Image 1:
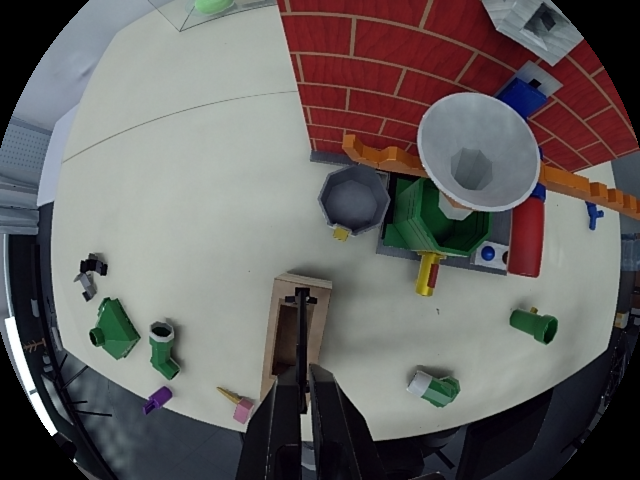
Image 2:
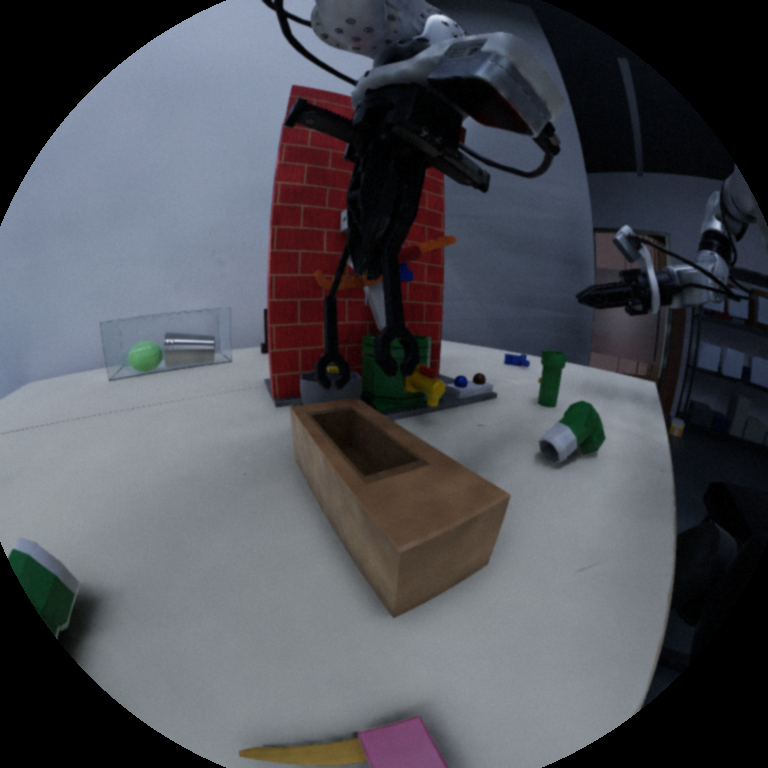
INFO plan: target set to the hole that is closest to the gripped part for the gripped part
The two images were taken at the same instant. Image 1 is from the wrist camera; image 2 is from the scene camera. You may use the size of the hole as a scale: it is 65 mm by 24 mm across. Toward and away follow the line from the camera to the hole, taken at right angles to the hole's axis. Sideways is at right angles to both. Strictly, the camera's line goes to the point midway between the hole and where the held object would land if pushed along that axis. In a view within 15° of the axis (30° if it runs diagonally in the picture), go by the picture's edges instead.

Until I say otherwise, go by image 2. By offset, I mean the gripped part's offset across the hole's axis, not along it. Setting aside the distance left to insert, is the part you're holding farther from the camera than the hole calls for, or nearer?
Farther
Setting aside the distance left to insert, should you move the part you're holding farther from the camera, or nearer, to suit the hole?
Nearer
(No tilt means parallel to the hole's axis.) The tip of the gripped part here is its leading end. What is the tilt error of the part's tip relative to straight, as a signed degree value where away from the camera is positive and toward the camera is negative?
-20°
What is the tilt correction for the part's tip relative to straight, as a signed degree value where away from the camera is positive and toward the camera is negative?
+20°
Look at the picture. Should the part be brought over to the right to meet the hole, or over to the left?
left
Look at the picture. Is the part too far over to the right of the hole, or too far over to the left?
right
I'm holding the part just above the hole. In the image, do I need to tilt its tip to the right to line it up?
No
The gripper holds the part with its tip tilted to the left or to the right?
The tip is tilted to the right.
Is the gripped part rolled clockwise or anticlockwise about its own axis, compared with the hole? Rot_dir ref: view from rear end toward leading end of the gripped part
anticlockwise
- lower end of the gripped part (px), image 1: x=299, y=342
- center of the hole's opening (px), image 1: x=289, y=345
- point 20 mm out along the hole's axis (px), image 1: x=284, y=356
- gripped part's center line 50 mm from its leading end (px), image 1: x=300, y=351
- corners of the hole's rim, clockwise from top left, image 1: x=280, y=304, x=311, y=310, x=299, y=380, x=271, y=374
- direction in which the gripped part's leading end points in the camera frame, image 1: [-0.09, 0.35, 0.93]
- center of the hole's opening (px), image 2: x=356, y=434
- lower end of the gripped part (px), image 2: x=360, y=384
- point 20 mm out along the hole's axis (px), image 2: x=355, y=392
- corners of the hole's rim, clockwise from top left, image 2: x=311, y=415, x=351, y=409, x=420, y=460, x=364, y=476
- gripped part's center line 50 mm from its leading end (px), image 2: x=355, y=289
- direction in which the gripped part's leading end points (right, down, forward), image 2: [0.07, 0.99, -0.09]
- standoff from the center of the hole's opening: 19.6 mm
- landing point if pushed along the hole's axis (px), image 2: x=360, y=421
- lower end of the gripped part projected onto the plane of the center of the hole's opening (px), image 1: x=303, y=332
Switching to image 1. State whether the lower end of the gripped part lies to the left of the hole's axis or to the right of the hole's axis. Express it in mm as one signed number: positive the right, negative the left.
6.0
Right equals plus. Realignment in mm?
-6.0 mm
